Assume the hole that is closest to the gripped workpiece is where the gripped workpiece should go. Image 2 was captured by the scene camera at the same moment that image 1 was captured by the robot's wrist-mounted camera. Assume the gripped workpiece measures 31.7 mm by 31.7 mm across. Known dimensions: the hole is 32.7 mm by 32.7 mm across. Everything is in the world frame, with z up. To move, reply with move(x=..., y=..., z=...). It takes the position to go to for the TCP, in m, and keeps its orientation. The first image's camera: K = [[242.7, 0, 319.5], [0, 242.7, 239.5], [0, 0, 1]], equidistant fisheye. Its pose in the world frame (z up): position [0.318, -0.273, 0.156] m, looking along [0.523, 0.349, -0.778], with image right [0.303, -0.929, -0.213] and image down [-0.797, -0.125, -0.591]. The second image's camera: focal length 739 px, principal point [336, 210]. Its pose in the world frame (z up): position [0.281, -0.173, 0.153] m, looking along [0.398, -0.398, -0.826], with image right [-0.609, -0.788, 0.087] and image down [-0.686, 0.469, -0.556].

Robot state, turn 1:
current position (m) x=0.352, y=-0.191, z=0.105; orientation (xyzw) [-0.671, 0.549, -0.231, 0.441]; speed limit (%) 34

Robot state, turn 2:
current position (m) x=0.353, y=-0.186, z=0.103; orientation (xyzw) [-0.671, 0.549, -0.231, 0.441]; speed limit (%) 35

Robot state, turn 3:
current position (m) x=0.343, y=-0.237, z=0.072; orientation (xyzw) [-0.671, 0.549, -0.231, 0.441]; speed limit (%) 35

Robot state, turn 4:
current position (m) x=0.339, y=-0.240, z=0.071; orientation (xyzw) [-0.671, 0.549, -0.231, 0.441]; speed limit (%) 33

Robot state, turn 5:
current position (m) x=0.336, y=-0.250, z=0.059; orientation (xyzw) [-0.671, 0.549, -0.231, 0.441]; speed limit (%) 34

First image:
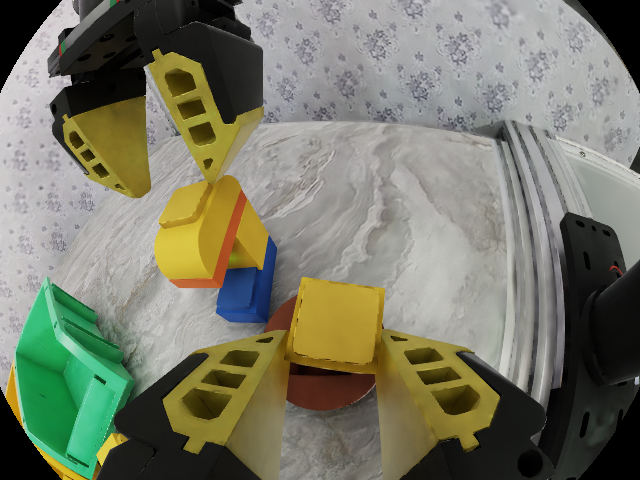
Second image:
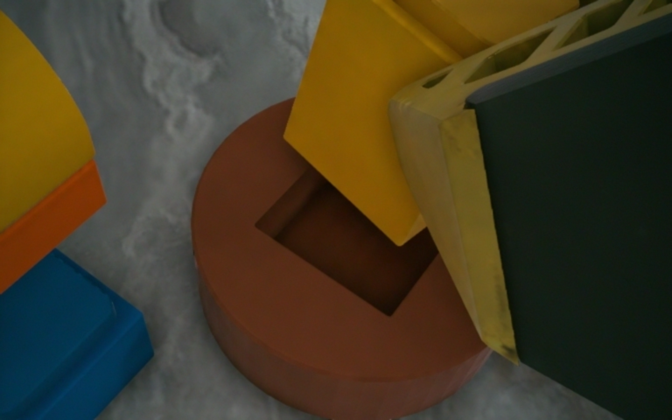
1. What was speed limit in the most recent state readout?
34%
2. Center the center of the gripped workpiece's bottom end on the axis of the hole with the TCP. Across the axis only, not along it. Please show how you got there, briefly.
Now at x=0.336, y=-0.250, z=0.059
Move by x=-0.004, y=0.008, z=0.000
x: 0.336 - 0.004 = 0.332
y: -0.250 + 0.008 = -0.242
z: 0.059 + 0.000 = 0.059
So: move(x=0.332, y=-0.242, z=0.059)
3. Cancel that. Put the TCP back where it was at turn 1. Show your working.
Now at x=0.336, y=-0.250, z=0.059
Move by x=0.016, y=0.059, z=0.046
x: 0.336 + 0.016 = 0.352
y: -0.250 + 0.059 = -0.191
z: 0.059 + 0.046 = 0.105
So: move(x=0.352, y=-0.191, z=0.105)
